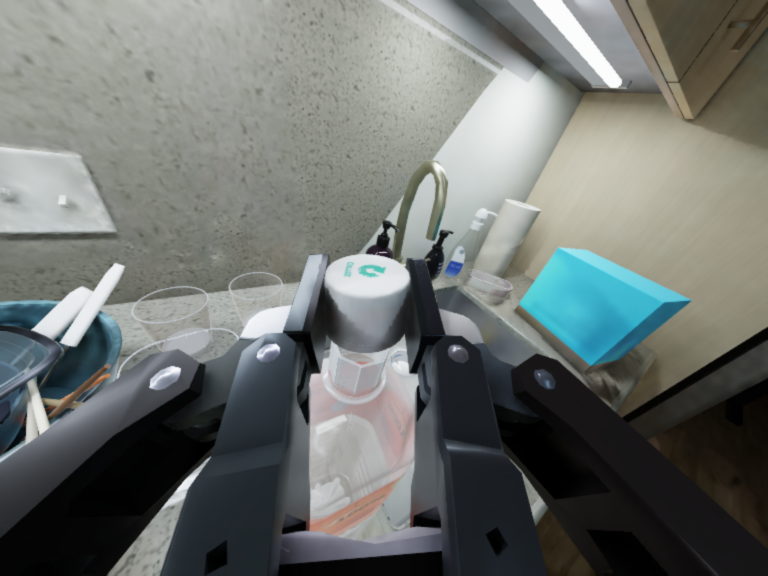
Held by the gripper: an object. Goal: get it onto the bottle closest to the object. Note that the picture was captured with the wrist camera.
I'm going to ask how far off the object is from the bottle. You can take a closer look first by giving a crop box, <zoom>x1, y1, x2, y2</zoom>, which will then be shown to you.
<zoom>280, 250, 460, 430</zoom>
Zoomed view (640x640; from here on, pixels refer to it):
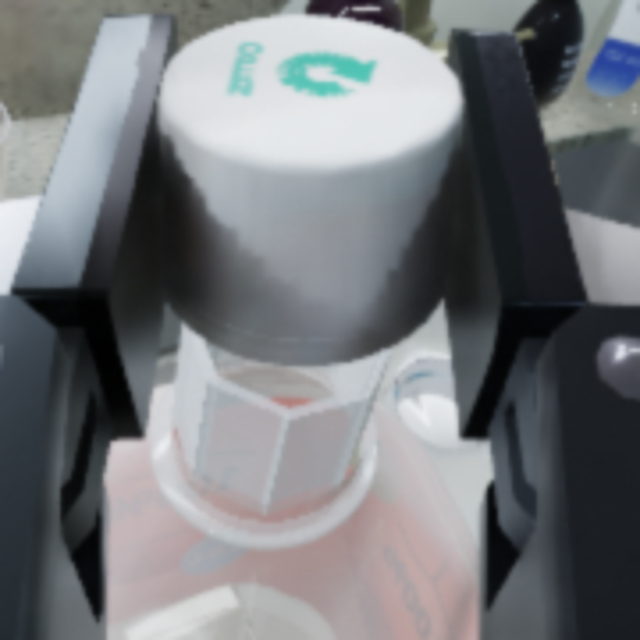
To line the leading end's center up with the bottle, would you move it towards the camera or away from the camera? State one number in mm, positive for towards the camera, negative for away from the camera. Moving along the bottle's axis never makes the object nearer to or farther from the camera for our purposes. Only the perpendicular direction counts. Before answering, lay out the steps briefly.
Leading end at [306, 255], bottle at [293, 328]
Gap along the axis ≈ 15.8 mm
Pushed straight on, it lands at [285, 347]
Its miss has a component of 20.6 px towards the camera
Scale that way ≈ 6.13 px/mm
Offset = 20.6 / 6.13 = 3.4 mm
=> -3.4
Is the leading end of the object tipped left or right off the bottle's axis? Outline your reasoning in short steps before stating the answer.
Leading end at [306, 255]
20 mm back along its center line: [313, 106]
If it were straight, that would be at [340, 110]
The difference has a component of 26.8 px left
At about 10.01 px/mm, that's 26.8 / 10.01 = 2.7 mm
Its upper end leans asin(2.7 / 20) = 8° that way, so its leading end points right
=> right
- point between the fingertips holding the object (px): [312, 90]
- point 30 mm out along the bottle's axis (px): [337, 139]
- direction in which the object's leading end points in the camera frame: [-0.08, 0.83, 0.56]
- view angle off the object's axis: 47°
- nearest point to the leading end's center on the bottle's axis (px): [314, 237]
